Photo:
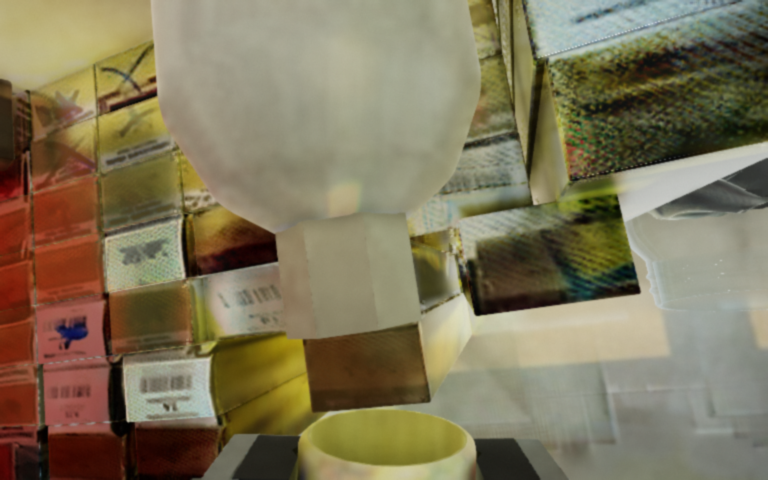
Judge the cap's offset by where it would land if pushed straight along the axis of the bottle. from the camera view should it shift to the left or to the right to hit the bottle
to the left

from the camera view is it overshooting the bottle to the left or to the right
to the right

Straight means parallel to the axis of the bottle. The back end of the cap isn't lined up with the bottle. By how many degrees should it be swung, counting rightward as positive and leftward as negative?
+10°
